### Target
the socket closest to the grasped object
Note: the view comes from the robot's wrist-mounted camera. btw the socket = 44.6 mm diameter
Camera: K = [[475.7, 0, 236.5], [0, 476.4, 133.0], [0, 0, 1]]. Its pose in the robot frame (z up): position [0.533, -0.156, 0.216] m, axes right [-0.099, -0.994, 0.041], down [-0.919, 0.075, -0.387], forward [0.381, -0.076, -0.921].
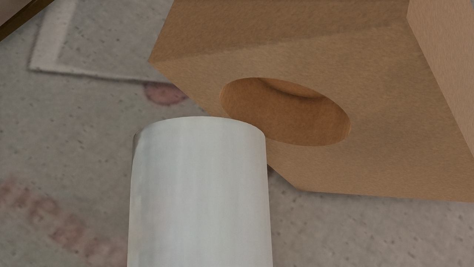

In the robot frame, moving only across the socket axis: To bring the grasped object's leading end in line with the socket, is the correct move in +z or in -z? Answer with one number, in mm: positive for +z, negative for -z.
-1
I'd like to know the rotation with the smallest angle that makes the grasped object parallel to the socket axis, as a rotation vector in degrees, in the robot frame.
[1, 2, -19]
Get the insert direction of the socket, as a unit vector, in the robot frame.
[0.92, -0.38, 0.00]
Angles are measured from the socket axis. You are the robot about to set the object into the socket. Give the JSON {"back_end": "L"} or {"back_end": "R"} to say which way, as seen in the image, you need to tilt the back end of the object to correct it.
{"back_end": "L"}
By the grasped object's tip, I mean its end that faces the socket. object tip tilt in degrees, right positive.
-19
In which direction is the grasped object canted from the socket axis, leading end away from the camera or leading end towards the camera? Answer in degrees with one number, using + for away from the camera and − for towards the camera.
0
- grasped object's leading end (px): (199, 141)
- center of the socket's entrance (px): (283, 115)
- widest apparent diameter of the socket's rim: 136 px
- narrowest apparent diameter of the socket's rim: 60 px
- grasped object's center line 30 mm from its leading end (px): (200, 236)
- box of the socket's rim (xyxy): [219, 77, 351, 146]
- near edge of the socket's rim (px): (298, 84)
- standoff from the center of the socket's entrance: 18 mm
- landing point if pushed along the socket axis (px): (216, 95)
